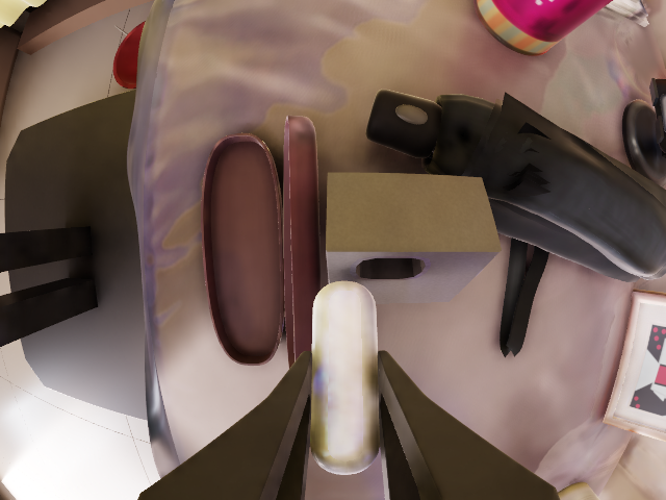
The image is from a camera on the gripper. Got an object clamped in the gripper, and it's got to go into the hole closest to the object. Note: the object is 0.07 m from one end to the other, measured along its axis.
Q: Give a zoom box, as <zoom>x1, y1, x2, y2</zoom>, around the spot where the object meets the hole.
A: <zoom>190, 170, 520, 500</zoom>
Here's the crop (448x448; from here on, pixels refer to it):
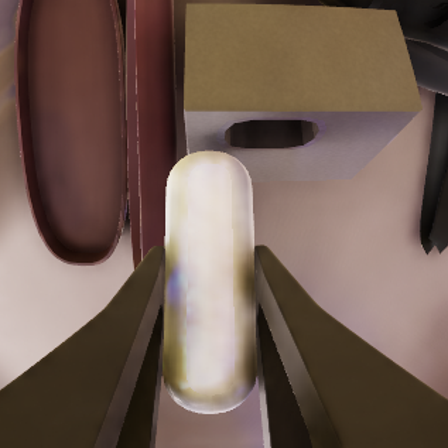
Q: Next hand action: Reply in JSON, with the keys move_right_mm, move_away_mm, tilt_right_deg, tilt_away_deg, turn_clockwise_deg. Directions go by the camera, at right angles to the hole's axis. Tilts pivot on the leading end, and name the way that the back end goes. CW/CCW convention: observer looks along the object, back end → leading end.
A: {"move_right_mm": 17.6, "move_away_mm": -5.5, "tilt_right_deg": -1, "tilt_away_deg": 2, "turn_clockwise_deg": 0}
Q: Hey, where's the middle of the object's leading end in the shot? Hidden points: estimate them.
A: (208, 154)
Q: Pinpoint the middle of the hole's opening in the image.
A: (271, 135)
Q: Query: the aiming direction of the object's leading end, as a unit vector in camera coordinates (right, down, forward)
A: [0.00, -0.88, 0.47]
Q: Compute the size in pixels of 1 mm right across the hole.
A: 3.6
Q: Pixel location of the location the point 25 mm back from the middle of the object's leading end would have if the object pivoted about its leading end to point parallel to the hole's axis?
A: (209, 242)
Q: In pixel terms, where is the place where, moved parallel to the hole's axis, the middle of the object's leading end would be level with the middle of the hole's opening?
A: (208, 145)
